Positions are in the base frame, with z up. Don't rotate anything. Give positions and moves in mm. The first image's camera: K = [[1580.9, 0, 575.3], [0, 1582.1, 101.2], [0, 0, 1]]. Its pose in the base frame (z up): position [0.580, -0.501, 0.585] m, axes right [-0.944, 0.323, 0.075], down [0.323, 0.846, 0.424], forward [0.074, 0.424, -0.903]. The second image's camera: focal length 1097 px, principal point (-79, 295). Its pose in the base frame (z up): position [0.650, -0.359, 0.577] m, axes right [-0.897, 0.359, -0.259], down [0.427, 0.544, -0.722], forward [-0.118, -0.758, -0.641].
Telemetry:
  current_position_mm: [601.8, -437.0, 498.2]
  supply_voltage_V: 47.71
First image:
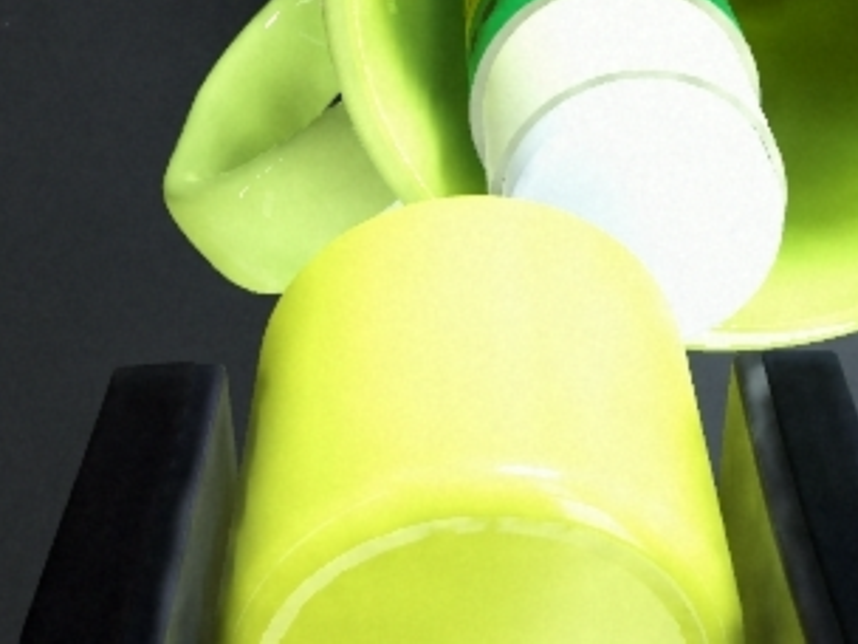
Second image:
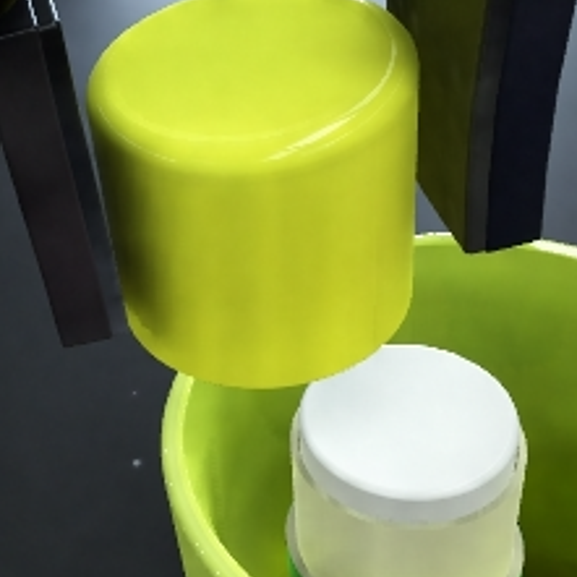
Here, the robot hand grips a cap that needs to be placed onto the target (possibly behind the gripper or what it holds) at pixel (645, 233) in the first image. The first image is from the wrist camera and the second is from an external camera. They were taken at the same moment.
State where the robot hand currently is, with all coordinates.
[601.8, -437.0, 498.2]
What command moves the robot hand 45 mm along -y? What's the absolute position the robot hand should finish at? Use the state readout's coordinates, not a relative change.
[601.8, -482.0, 498.2]
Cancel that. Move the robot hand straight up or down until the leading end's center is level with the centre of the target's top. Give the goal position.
[601.8, -437.0, 474.0]
